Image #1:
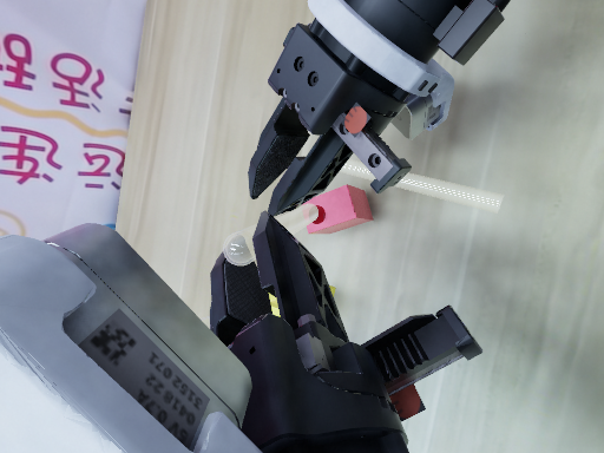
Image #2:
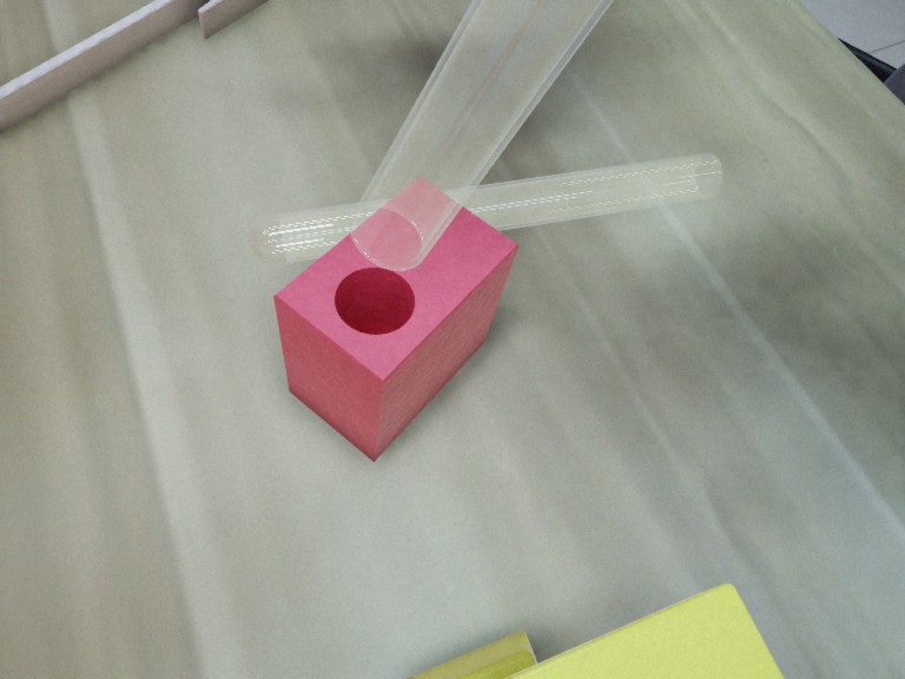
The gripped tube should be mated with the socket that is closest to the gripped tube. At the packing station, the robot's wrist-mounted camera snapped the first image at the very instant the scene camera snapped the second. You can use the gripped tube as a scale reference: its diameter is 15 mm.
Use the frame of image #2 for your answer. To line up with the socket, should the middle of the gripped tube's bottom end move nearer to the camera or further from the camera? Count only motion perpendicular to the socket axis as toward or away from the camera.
nearer
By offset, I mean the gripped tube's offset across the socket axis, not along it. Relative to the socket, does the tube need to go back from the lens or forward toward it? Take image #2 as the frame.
Forward toward the lens, 1.9 mm.
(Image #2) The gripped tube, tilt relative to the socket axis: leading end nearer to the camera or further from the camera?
nearer
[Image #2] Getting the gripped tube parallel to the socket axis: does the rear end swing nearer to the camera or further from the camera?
nearer
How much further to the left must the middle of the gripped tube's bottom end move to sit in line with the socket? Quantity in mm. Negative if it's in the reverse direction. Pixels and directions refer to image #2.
1.5
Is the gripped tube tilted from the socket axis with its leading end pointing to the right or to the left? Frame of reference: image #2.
left
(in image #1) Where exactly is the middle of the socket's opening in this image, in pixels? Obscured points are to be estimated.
[316, 214]
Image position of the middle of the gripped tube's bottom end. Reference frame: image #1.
[309, 212]
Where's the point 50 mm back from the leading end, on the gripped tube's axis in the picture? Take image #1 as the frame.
[295, 220]
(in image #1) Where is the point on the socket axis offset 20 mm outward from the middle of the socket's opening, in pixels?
[305, 213]
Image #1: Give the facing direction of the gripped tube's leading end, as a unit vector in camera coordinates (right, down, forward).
[0.21, -0.14, 0.97]
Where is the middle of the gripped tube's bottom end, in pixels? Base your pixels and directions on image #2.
[388, 237]
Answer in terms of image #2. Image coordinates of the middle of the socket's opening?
[375, 300]
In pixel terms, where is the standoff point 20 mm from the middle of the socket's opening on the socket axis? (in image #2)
[379, 238]
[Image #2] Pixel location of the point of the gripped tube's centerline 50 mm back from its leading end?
[540, 0]
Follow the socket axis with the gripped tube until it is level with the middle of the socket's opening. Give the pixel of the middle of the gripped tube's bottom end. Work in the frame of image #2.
[383, 293]
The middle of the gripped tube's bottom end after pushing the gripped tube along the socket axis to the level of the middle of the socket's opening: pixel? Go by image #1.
[319, 213]
